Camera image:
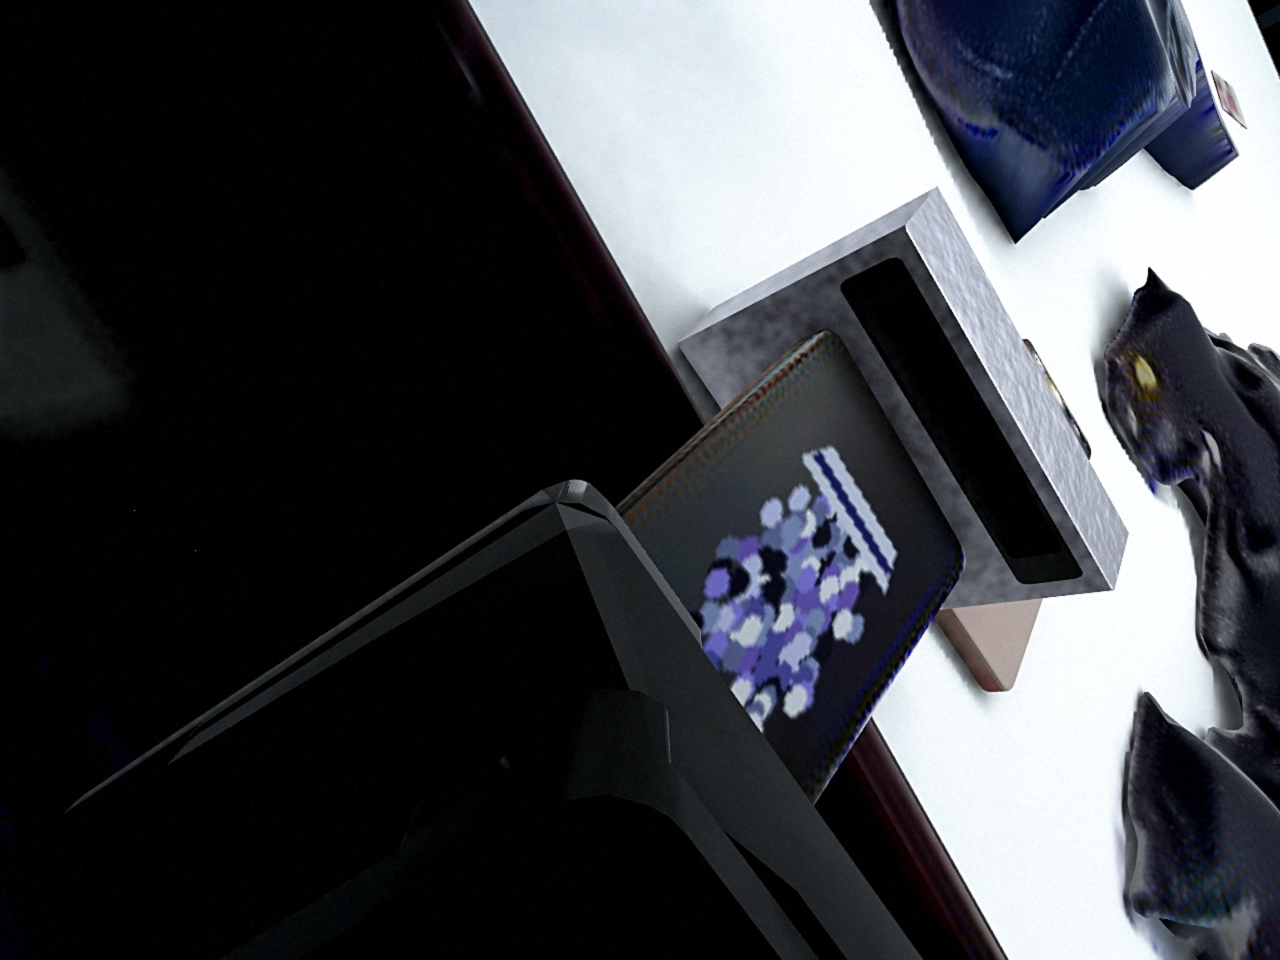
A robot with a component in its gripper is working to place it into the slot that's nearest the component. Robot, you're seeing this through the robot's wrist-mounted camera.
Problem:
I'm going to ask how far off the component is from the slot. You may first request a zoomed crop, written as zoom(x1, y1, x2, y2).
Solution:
zoom(370, 120, 1110, 860)
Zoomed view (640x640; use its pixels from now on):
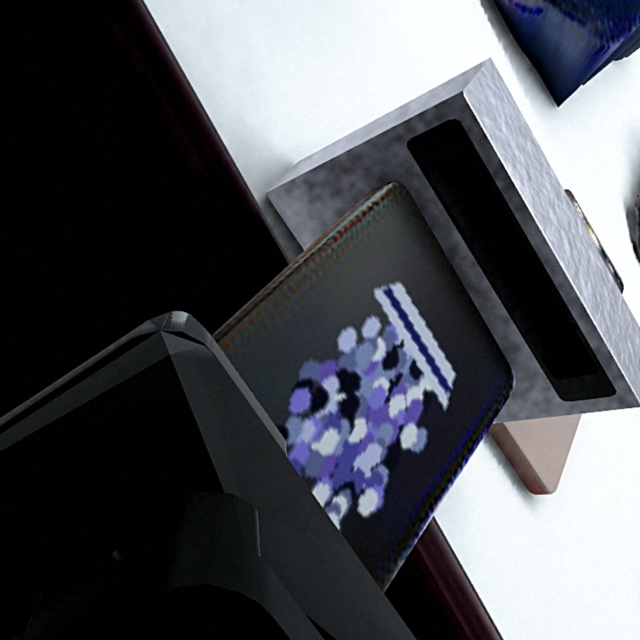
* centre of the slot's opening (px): (514, 272)
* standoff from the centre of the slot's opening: 6.9 mm
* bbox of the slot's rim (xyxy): [424, 146, 600, 380]
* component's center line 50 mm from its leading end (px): (368, 383)
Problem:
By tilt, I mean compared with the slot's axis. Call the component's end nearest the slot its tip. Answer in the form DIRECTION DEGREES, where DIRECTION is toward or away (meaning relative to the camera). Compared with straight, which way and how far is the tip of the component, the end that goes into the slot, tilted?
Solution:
toward 2
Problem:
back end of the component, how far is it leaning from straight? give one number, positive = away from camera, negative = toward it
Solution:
+2°
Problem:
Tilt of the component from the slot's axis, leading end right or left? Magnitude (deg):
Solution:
right, 6°
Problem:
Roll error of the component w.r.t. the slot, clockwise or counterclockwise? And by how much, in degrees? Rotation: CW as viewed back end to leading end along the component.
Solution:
counterclockwise, 1°
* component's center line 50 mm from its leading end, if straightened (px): (387, 390)
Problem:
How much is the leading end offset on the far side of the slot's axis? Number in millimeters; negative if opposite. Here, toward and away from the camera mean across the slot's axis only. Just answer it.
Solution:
8.8
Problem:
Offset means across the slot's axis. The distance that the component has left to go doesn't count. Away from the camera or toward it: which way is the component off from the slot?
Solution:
away
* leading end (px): (451, 283)
